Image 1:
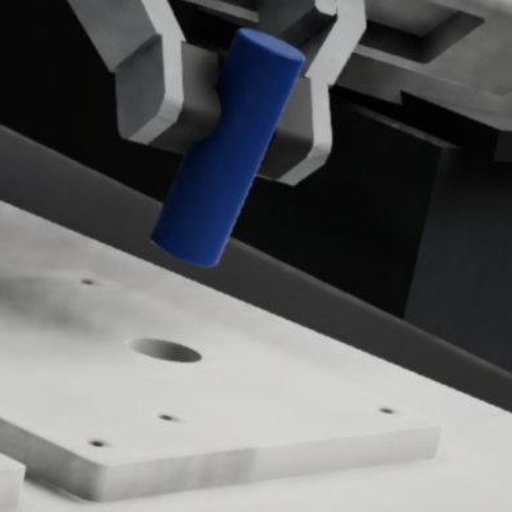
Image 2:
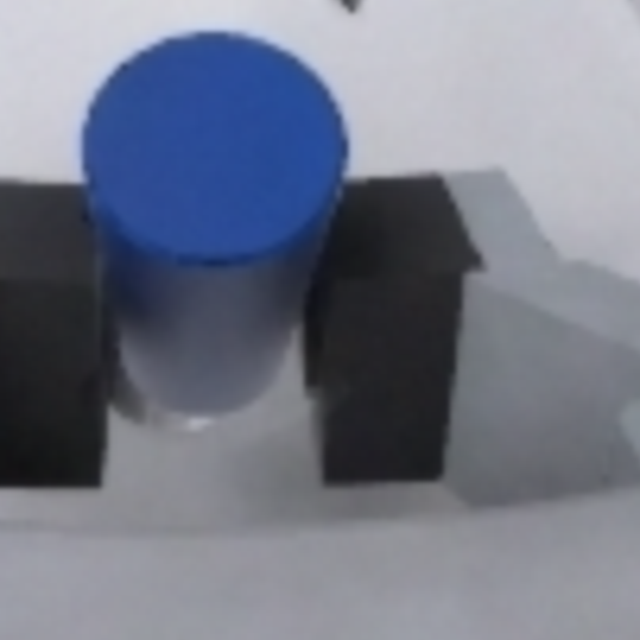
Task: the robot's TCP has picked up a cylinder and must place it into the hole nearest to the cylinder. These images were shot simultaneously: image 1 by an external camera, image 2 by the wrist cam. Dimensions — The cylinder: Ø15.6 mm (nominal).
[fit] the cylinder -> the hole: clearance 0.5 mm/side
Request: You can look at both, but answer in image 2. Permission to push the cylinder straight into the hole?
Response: Not yet. Tilt the cylinder's back end 9° right and 7° down in the image, pivoting on its leading end. Then slide it straight in.
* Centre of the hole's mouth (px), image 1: [163, 349]
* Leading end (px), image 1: [182, 251]
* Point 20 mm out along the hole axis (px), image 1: [182, 260]
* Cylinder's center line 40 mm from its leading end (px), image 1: [255, 81]
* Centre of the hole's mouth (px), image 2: [169, 360]
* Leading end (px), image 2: [203, 340]
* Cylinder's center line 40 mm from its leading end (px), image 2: [212, 195]
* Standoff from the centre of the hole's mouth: 0.0219 m
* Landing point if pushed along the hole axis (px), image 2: [170, 364]
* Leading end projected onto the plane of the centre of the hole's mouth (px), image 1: [162, 348]
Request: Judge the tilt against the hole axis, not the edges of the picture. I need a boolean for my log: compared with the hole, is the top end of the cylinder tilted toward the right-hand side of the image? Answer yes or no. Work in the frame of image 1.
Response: yes
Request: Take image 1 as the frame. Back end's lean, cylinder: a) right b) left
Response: a
